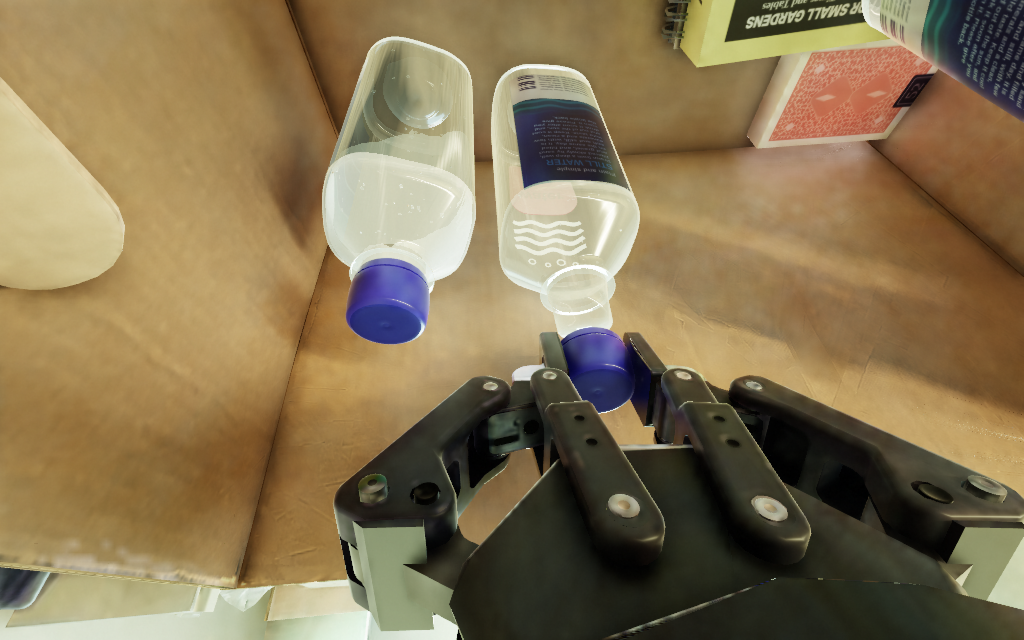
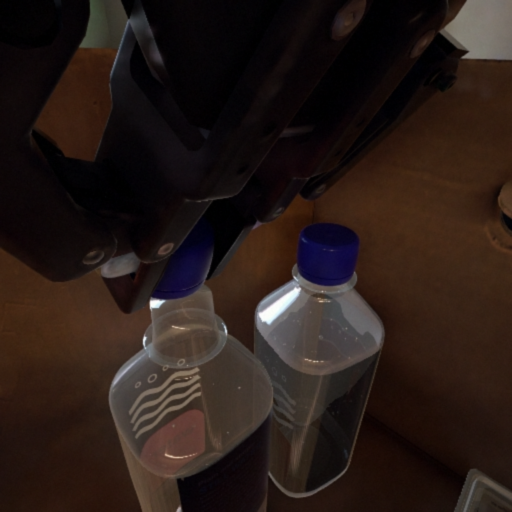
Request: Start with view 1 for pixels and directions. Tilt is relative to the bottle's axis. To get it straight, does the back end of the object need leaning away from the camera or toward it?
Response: Away from the camera
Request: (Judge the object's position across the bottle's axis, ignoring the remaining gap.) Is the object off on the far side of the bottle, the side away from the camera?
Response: Yes
